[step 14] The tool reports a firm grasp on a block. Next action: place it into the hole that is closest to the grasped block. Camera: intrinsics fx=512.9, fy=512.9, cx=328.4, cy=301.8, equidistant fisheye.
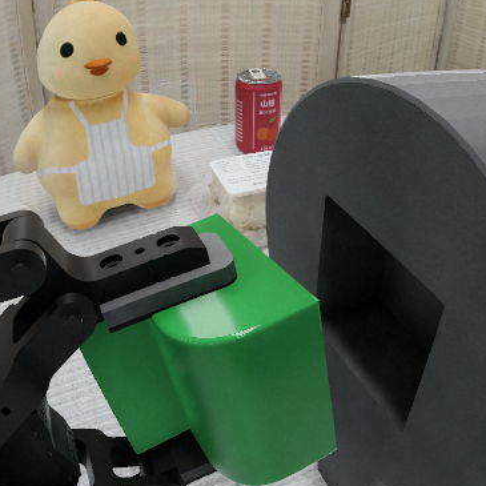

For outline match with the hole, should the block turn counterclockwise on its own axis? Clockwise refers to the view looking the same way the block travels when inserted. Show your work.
Across its leading end, its midline runs from (258, 248) to (287, 395)
Matched to the hole, that would run from (267, 256) to (280, 386)
So it's rolled about 9° counterclockwise
Final answer: No

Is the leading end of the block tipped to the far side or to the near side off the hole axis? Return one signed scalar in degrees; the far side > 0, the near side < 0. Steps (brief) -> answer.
If it were straight, the block would be seen about 71° from end-on
It's seen about 73° from end-on
Its rear end leans 73 - 71 = 2° to the far side, so its leading end points to the near side
Final answer: -2

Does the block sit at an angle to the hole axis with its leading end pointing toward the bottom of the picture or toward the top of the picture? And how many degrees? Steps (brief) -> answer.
Leading end at (274, 330)
50 mm back along its center line: (134, 398)
If it were straight, that would be at (128, 382)
The difference has a component of 17.3 px toward the bottom of the picture
At about 3.32 px/mm, that's 17.3 / 3.32 = 5.2 mm
Its rear end leans asin(5.2 / 50) = 6° that way, so its leading end points toward the top of the picture
Final answer: Up, 6°
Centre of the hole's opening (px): (365, 316)
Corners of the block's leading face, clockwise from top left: (215, 211), (319, 299), (337, 451), (248, 349)
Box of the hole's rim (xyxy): [313, 193, 445, 433]
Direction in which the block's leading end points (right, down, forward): [0.82, -0.40, 0.41]
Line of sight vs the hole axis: 61°
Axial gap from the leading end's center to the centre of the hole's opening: 33.7 mm
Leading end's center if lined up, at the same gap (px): (280, 348)
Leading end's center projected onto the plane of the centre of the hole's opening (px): (359, 299)
